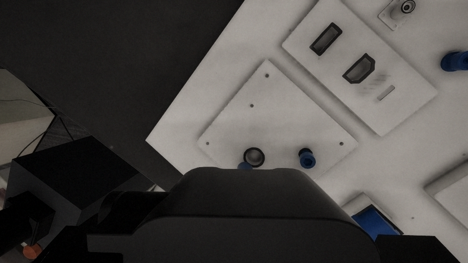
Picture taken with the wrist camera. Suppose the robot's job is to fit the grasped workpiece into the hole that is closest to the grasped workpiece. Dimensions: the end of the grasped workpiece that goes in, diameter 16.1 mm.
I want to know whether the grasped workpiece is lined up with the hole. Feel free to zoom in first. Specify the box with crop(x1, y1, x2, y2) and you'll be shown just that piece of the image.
crop(190, 120, 290, 220)
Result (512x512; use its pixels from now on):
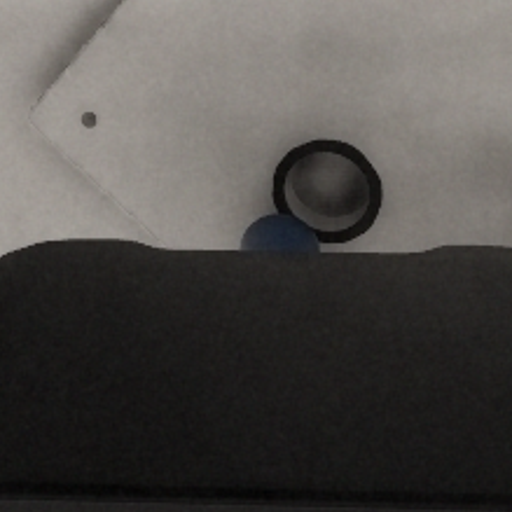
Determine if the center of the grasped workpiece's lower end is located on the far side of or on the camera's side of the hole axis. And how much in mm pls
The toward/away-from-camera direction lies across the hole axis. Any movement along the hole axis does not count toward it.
far side, 13.8 mm
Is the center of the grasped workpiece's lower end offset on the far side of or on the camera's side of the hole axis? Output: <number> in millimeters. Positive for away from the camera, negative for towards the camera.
13.8
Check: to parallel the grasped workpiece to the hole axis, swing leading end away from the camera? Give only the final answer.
no
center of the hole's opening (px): (326, 193)
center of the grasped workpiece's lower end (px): (279, 251)
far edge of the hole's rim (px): (312, 230)
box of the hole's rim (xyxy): [283, 152, 370, 233]
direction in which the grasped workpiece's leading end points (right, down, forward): [0.06, -0.18, 0.98]
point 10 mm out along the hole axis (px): (319, 213)
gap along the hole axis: 3.5 mm
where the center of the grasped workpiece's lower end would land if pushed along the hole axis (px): (282, 243)
